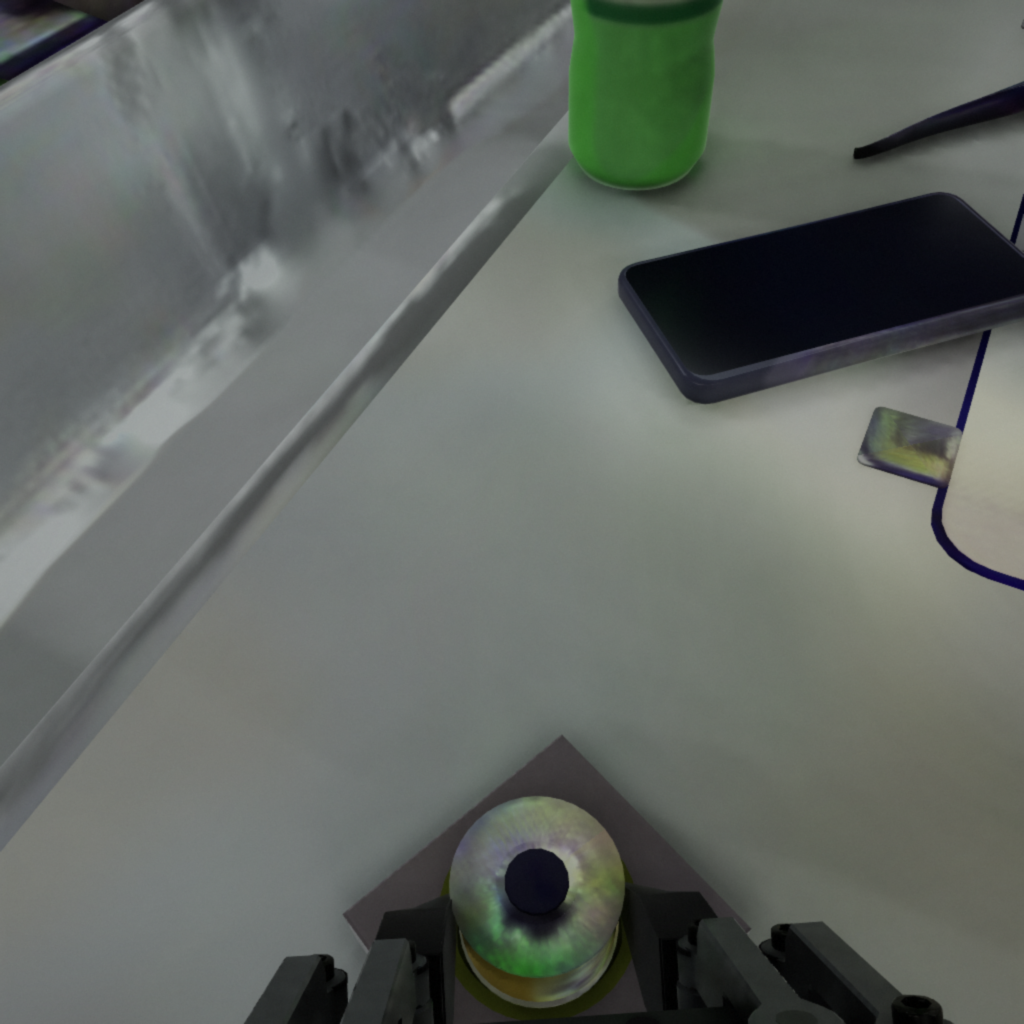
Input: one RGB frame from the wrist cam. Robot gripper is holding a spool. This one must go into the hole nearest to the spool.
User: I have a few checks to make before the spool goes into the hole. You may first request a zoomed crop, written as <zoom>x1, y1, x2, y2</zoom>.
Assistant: <zoom>370, 684, 710, 1024</zoom>
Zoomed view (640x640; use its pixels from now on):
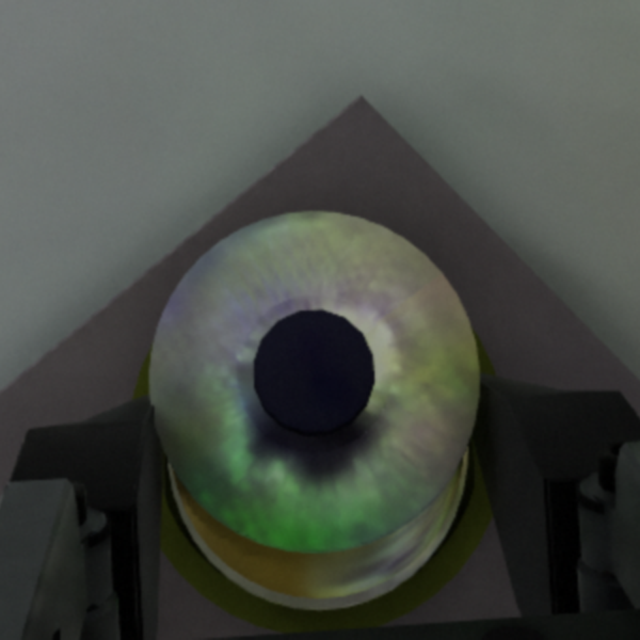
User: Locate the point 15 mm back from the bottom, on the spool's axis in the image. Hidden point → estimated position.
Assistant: (315, 407)
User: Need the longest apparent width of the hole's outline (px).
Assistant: 341 px
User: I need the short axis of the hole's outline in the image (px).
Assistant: 327 px
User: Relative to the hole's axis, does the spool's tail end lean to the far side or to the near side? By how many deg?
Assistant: Near side, 0.4°
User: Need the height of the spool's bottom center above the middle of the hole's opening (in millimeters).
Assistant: 2.2 mm
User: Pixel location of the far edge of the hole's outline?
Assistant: (308, 266)
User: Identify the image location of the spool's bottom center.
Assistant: (317, 445)
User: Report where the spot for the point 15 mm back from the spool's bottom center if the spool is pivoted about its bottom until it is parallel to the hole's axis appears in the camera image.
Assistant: (315, 406)
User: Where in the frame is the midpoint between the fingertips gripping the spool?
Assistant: (313, 397)
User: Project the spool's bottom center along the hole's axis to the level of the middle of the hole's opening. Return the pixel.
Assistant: (317, 451)
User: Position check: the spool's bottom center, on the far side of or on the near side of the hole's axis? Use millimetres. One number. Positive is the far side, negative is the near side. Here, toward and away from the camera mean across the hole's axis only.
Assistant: -3.0
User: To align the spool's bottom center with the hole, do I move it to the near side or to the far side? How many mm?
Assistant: Far side, 3.0 mm
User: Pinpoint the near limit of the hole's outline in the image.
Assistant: (326, 607)
